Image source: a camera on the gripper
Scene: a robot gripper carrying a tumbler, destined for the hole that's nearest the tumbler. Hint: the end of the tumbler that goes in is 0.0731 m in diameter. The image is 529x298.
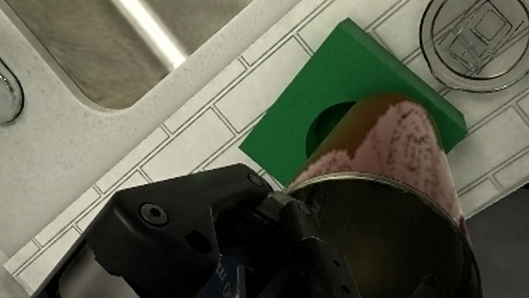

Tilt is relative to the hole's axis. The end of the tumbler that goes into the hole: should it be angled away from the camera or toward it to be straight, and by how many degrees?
Toward the camera, 2°

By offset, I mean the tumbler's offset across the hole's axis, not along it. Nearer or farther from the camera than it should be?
nearer

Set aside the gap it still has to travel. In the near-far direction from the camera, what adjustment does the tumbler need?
Move it farther from the camera.

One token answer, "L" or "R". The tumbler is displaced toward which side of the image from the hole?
R

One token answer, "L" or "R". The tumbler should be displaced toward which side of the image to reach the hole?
L

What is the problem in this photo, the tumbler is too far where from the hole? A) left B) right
B
